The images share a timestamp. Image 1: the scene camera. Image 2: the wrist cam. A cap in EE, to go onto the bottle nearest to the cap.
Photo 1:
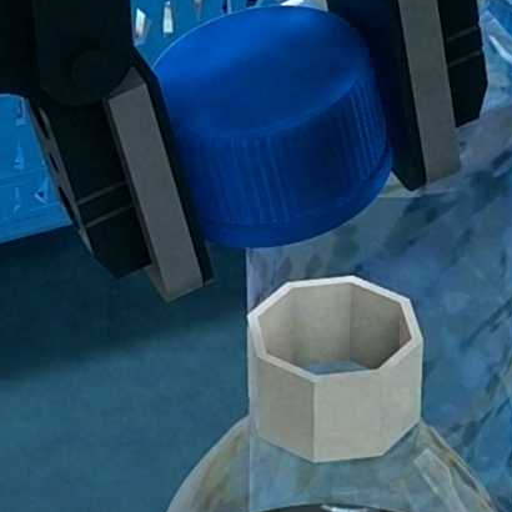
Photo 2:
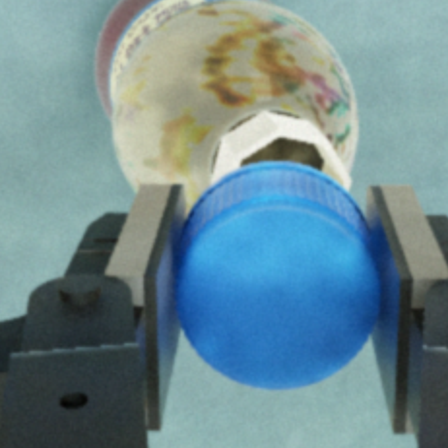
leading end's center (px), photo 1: [279, 174]
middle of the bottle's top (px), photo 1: [333, 327]
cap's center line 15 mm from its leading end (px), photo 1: [257, 85]
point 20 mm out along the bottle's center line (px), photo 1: [334, 211]
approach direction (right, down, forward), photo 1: [0.06, 0.79, 0.61]
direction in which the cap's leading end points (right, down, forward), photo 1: [0.25, 0.73, 0.63]
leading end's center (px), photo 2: [275, 252]
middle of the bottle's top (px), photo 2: [287, 192]
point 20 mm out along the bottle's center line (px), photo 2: [313, 228]
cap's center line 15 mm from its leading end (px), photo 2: [277, 290]
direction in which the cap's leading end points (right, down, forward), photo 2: [0.00, -0.20, 0.98]
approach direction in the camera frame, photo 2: [-0.19, -0.20, 0.96]
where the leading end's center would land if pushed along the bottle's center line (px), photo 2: [243, 197]
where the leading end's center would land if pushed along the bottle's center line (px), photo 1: [280, 344]

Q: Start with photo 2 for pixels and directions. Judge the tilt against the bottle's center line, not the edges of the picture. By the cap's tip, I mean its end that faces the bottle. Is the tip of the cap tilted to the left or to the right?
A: The tip is tilted to the right.

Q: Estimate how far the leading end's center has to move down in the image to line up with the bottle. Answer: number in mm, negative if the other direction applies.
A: -0.4

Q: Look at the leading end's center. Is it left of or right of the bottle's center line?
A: left

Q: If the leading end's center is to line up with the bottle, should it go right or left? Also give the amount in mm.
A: right, 8.4 mm

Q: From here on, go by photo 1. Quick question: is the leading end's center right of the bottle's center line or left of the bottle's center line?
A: left

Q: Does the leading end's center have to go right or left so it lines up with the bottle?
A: right

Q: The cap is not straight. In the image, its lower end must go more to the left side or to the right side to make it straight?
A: left
